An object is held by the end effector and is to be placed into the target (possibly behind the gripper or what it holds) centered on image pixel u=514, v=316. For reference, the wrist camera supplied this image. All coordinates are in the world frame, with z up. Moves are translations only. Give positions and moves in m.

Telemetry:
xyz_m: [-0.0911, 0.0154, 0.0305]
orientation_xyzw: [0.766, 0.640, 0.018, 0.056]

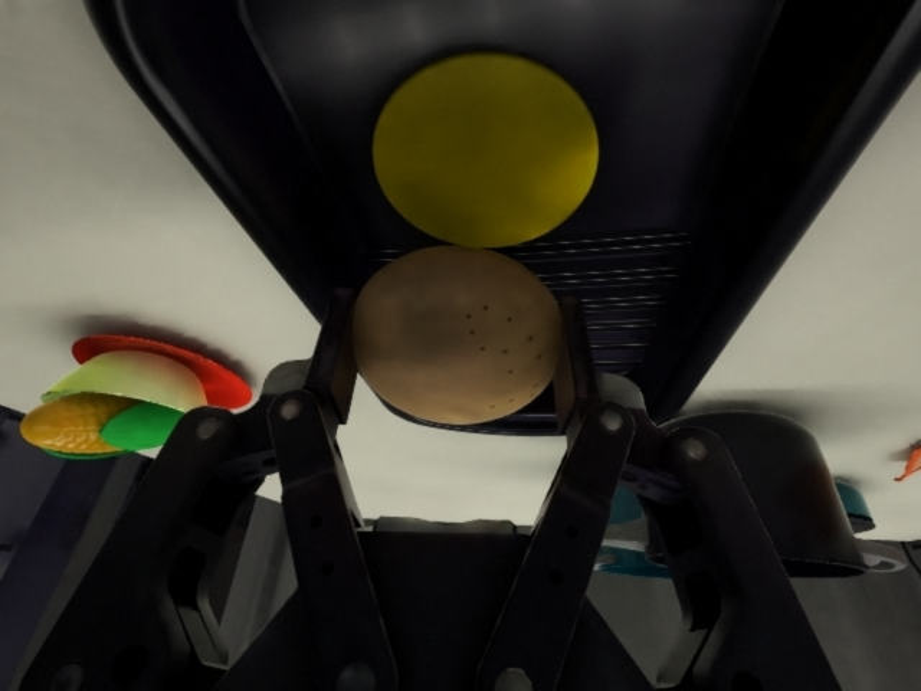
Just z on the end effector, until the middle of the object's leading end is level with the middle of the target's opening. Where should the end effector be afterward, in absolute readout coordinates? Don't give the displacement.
[-0.0911, 0.0154, 0.0222]
